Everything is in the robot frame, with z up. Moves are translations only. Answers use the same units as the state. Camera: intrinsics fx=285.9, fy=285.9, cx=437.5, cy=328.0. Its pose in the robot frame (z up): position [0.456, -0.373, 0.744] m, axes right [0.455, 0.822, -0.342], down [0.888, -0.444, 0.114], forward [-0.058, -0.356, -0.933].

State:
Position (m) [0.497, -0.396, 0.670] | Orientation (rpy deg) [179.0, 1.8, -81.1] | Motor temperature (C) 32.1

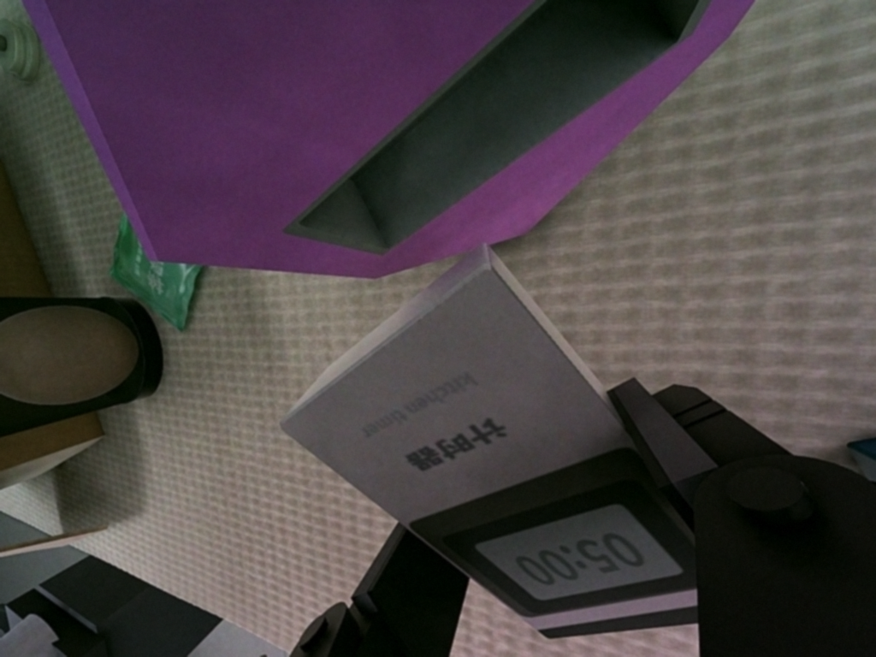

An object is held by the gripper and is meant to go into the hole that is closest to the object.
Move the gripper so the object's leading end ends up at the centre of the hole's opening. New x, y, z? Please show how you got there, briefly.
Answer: Now at [0.497, -0.396, 0.670]
Move by [-0.017, 0.036, 0.006]
x: 0.497 - 0.017 = 0.480
y: -0.396 + 0.036 = -0.360
z: 0.670 + 0.006 = 0.676
=> [0.480, -0.360, 0.676]
